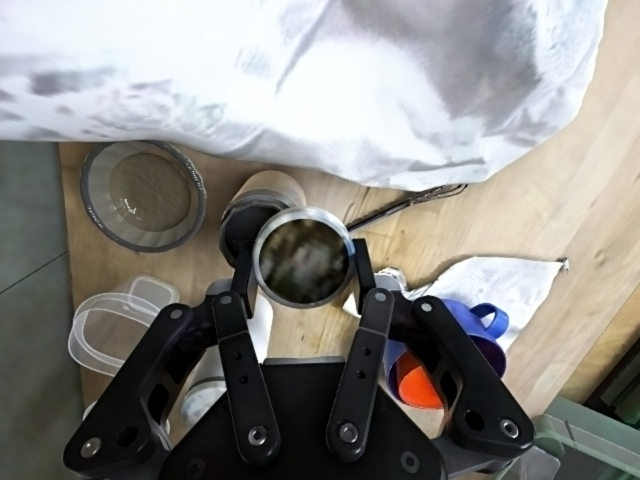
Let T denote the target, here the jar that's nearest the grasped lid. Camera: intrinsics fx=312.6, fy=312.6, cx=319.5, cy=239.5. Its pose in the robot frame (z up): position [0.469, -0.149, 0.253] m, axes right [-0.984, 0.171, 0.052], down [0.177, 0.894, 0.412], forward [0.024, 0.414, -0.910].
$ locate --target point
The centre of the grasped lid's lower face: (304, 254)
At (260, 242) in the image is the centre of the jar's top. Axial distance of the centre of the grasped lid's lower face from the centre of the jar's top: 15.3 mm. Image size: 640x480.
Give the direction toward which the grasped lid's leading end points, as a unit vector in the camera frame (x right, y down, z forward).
[-0.07, -0.32, 0.95]
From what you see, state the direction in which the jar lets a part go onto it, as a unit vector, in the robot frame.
[0.00, 0.00, -1.00]
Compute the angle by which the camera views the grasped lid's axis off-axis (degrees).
21
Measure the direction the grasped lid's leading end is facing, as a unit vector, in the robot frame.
[0.03, 0.10, -0.99]
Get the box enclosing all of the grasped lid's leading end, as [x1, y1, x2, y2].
[254, 205, 352, 299]
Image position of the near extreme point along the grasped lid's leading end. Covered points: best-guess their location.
(312, 206)
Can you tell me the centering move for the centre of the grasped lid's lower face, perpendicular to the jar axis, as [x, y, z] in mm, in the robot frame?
[25.1, -5.0, 0.0]
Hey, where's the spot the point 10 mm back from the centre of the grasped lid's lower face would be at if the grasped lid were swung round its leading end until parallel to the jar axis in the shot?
(304, 263)
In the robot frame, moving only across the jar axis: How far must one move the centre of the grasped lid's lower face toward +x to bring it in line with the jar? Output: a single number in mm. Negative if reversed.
25.1
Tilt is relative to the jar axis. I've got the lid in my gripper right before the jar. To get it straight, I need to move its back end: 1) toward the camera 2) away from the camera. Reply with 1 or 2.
2
